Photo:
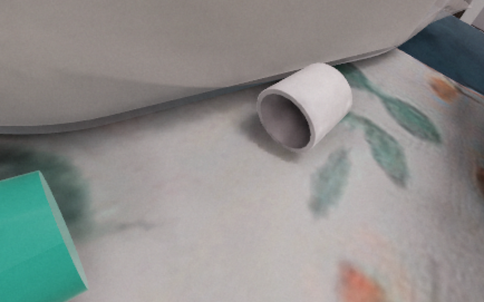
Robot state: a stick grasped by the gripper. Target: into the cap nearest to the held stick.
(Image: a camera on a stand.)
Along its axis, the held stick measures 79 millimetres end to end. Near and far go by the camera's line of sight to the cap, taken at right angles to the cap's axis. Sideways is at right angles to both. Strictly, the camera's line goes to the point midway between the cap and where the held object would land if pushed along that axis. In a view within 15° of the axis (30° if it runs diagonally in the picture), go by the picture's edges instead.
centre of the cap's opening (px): (284, 122)
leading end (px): (65, 229)
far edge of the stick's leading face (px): (69, 231)
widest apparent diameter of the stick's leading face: 128 px
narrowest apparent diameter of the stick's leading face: 6 px
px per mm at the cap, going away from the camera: 1.8
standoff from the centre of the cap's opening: 48.0 mm
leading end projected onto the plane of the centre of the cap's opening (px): (283, 95)

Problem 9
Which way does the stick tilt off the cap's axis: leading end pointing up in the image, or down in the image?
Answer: down

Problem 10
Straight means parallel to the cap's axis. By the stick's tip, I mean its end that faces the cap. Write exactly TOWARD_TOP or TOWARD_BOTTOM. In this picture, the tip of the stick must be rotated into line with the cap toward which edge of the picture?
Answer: TOWARD_TOP

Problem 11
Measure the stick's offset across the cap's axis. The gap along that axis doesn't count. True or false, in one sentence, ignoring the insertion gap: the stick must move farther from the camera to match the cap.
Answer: True, it must move farther from the camera.

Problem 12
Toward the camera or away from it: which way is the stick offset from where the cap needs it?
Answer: Toward
